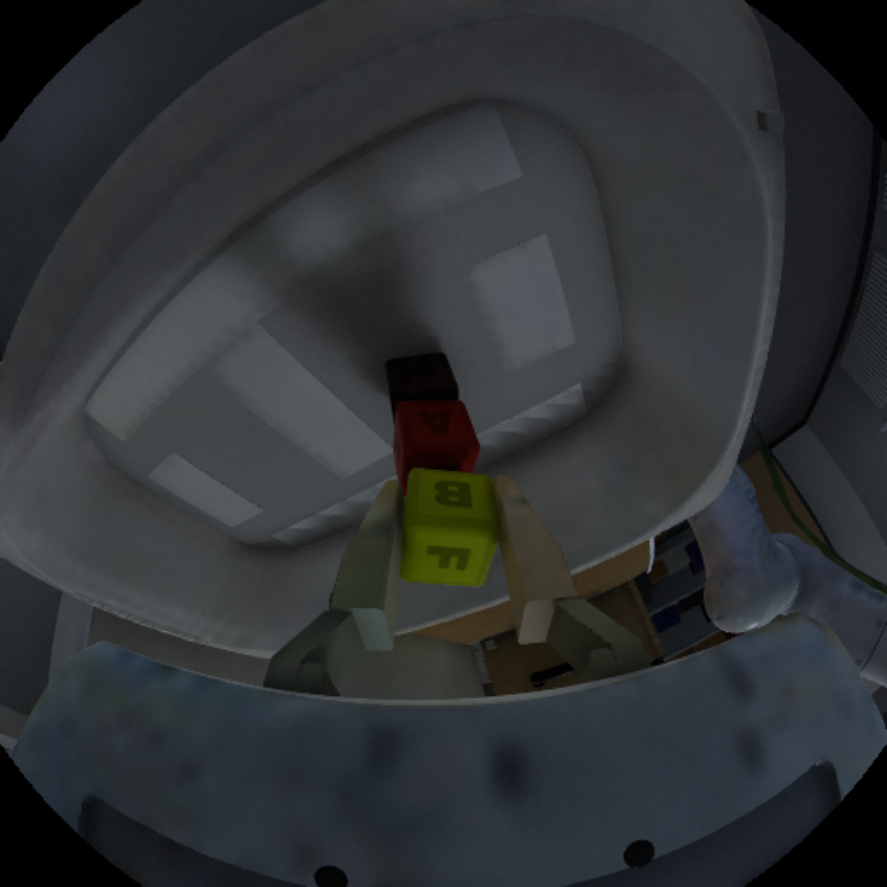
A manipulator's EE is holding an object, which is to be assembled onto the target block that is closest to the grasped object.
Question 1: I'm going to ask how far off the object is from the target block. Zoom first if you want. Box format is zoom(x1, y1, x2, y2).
zoom(320, 390, 520, 590)
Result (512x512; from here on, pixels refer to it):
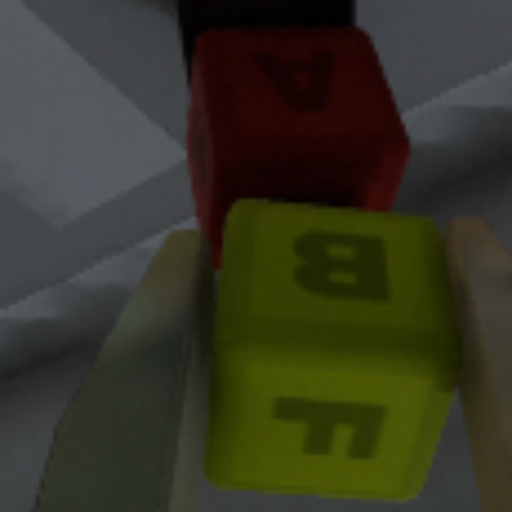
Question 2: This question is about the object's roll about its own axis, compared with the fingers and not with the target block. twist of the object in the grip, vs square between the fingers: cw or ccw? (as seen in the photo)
cw
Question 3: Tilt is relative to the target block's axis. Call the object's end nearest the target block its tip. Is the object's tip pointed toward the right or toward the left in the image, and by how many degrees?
Toward the right, 8°
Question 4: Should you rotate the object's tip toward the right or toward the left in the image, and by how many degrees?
Toward the left, 8°
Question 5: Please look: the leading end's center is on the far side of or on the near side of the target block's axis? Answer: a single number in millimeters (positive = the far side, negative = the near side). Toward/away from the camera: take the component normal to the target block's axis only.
0
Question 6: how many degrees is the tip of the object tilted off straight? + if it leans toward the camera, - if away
-19°
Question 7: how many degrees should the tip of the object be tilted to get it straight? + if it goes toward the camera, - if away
+19°
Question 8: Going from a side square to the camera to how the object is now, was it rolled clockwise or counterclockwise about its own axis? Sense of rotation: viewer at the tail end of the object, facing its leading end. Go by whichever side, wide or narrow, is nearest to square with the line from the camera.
Clockwise
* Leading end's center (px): (322, 282)
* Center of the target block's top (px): (307, 218)
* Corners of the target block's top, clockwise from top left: (225, 163), (413, 153), (374, 263), (210, 276)
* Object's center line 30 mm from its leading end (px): (326, 411)
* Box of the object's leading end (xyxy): [218, 192, 438, 359]
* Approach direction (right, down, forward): [-0.21, -0.73, 0.65]
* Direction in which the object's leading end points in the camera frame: [-0.01, -0.50, 0.86]
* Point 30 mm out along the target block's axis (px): (345, 363)
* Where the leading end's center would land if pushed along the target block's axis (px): (306, 218)
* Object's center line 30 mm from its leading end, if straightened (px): (364, 440)
